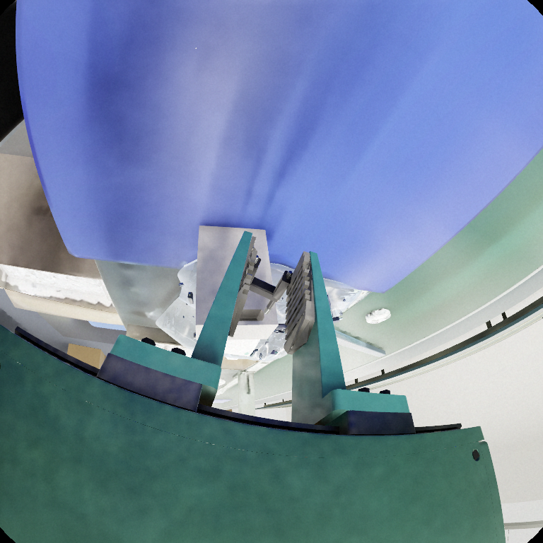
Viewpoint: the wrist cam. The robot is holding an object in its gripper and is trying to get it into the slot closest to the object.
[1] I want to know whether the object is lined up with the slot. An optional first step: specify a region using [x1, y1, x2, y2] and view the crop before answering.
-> [200, 250, 300, 350]
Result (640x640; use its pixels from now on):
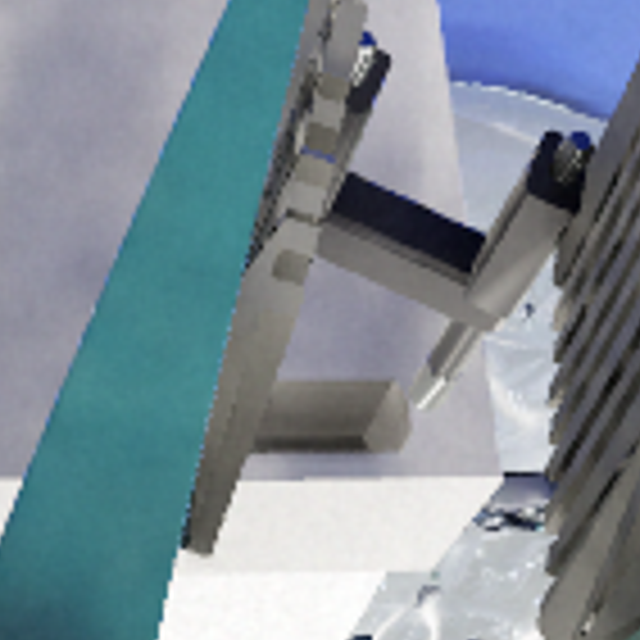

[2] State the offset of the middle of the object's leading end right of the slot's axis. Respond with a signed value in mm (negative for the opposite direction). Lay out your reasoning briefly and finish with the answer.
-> Leading end at (340, 361), slot at (290, 415)
Gap along the axis ≈ 16.4 mm
Pushed straight in, it lands at (312, 422)
Its miss has a component of 22.6 px right
Scale that way ≈ 9.0 px/mm
Offset = 22.6 / 9.0 = 2.5 mm
Final answer: +2.5

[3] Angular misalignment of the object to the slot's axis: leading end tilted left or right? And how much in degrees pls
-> 0°

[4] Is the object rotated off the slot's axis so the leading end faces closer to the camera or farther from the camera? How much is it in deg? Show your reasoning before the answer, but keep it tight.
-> Leading end at (340, 361)
30 mm back along its center line: (412, 214)
If it were straight, that would be at (406, 220)
The difference has a component of 7.5 px farther from the camera
At about 9.66 px/mm, that's 7.5 / 9.66 = 0.8 mm
Its tail end leans asin(0.8 / 30) = 2° that way, so its leading end points closer to the camera
Final answer: Closer, 2°

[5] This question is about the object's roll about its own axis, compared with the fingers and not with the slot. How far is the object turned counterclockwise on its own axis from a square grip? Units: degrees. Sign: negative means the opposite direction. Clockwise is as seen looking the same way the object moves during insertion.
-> -11

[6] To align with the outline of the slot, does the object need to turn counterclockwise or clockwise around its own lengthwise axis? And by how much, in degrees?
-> Counterclockwise, 27°

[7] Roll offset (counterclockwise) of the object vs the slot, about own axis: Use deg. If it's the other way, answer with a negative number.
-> -27
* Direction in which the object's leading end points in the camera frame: [-0.27, 0.54, 0.80]
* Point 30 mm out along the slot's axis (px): (342, 296)
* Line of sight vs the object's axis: 28°
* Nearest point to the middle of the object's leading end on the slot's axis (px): (316, 355)
